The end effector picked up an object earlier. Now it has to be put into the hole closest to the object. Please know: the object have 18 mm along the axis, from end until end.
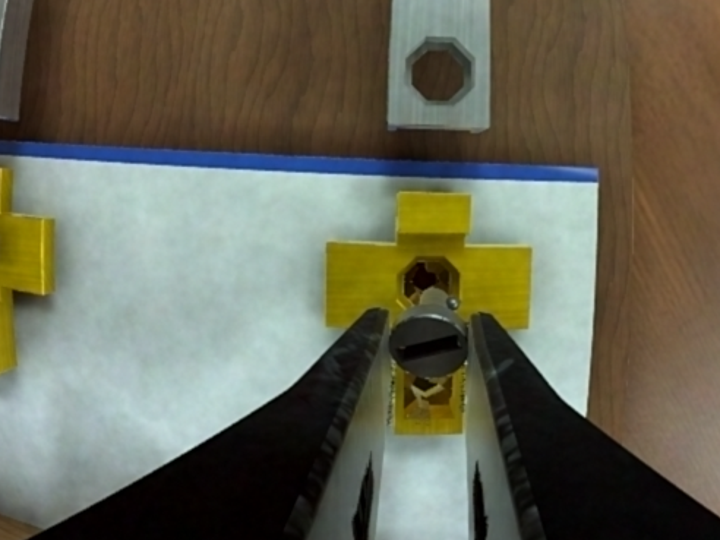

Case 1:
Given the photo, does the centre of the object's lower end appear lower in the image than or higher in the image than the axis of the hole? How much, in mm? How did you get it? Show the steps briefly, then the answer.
Leading end at (435,297), hole at (429,288)
Gap along the axis ≈ 12.2 mm
Pushed straight in, it lands at (430,288)
Its miss has a component of 0.5 px toward the top of the picture
Scale that way ≈ 4.26 px/mm
Offset = 0.5 / 4.26 = 0.1 mm
So: Higher, 0.1 mm

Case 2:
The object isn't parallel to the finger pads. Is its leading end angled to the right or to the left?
Right

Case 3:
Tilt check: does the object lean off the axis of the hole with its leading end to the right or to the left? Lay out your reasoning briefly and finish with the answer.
Leading end at (435,297)
10 mm back along its center line: (431,323)
If it were straight, that would be at (440,306)
The difference has a component of 8.5 px to the left
At about 5.24 px/mm, that's 8.5 / 5.24 = 1.6 mm
Its rear end leans asin(1.6 / 10) = 9° that way, so its leading end points to the right
So: Right

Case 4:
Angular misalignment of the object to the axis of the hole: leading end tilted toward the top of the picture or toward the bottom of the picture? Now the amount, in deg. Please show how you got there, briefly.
Leading end at (435,297)
10 mm back along its center line: (431,323)
If it were straight, that would be at (440,306)
The difference has a component of 17.8 px toward the bottom of the picture
At about 5.07 px/mm, that's 17.8 / 5.07 = 3.5 mm
Its rear end leans asin(3.5 / 10) = 20° that way, so its leading end points toward the top of the picture
So: Up, 20°

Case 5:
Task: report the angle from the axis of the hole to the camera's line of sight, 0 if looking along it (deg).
11°

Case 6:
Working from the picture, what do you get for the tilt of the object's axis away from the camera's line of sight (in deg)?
31°
